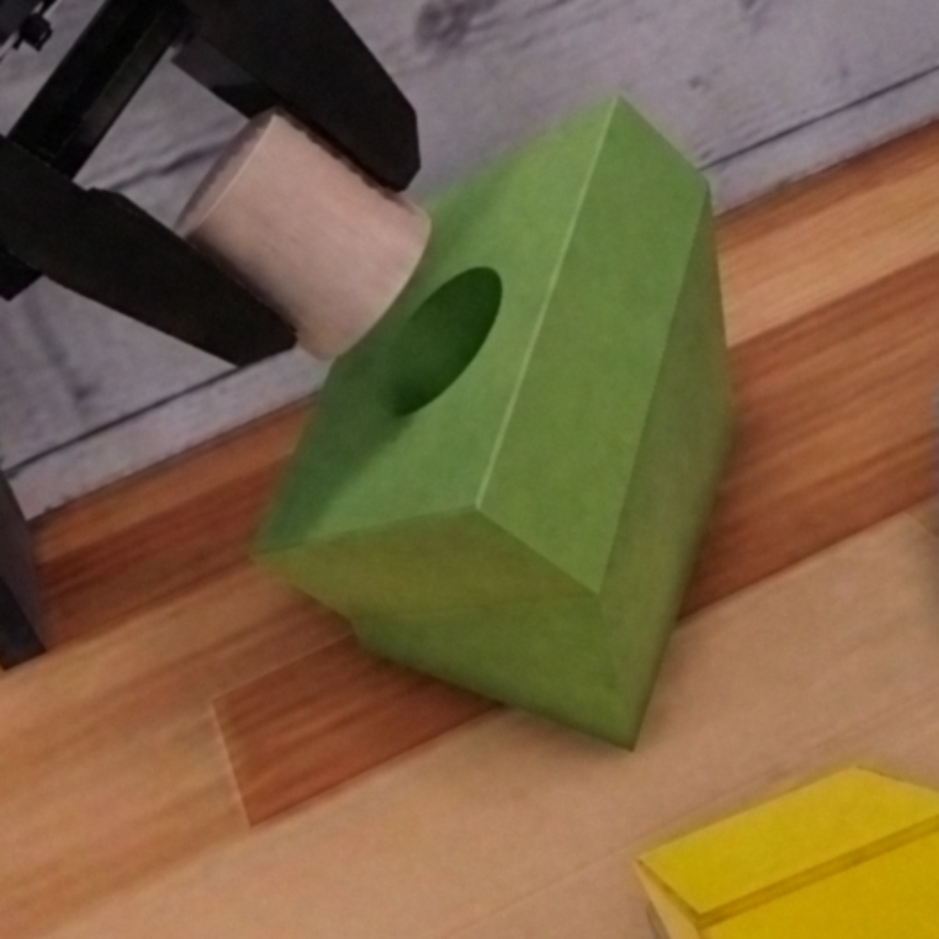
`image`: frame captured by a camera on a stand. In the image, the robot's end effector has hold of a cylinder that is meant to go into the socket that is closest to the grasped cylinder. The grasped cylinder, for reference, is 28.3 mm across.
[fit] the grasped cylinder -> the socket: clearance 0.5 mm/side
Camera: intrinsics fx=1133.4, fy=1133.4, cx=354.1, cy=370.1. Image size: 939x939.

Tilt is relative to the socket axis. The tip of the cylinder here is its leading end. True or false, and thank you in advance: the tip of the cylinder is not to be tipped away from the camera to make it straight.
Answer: False
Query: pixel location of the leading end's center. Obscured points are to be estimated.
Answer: (372,287)
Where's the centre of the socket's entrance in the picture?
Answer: (436,340)
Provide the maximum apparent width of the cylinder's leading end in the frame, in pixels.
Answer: 182 px
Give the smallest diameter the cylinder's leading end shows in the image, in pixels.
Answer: 51 px
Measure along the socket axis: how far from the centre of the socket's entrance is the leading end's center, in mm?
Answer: 15.2 mm
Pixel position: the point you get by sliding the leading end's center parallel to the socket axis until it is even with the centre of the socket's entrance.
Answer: (442,342)
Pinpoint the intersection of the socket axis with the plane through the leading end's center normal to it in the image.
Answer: (367,286)
